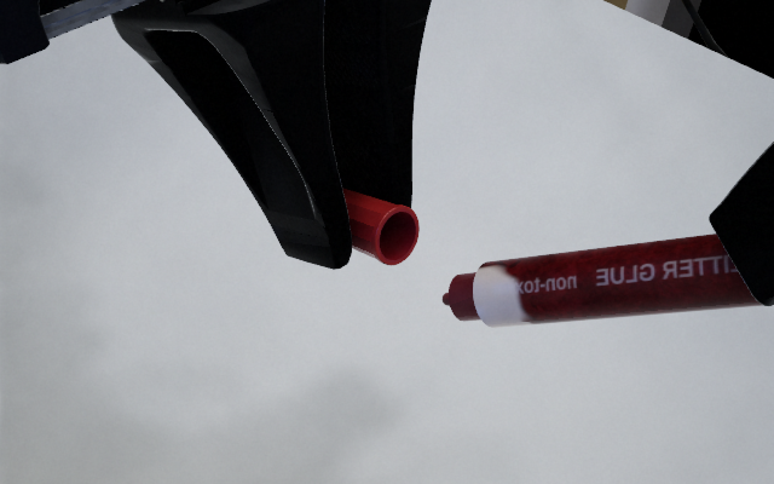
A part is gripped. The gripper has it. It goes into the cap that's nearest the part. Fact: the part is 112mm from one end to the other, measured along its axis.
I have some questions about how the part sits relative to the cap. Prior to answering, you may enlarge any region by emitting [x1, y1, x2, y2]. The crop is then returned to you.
[280, 90, 610, 420]
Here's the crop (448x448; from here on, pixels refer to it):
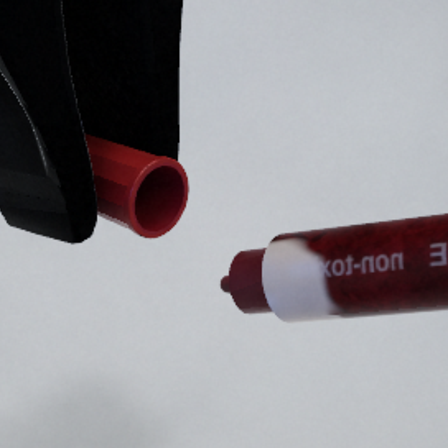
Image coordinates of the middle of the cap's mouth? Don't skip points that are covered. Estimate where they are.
(159, 198)
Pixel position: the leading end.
(221, 285)
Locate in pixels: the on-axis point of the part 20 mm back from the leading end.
(323, 274)
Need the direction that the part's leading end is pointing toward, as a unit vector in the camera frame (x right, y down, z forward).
[-0.77, 0.11, 0.62]
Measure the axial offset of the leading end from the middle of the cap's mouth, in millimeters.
20.4
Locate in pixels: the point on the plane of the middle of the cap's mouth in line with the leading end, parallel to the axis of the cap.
(136, 250)
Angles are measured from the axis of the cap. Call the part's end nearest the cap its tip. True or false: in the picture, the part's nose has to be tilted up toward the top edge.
True
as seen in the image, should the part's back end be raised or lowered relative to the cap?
it should be lowered.
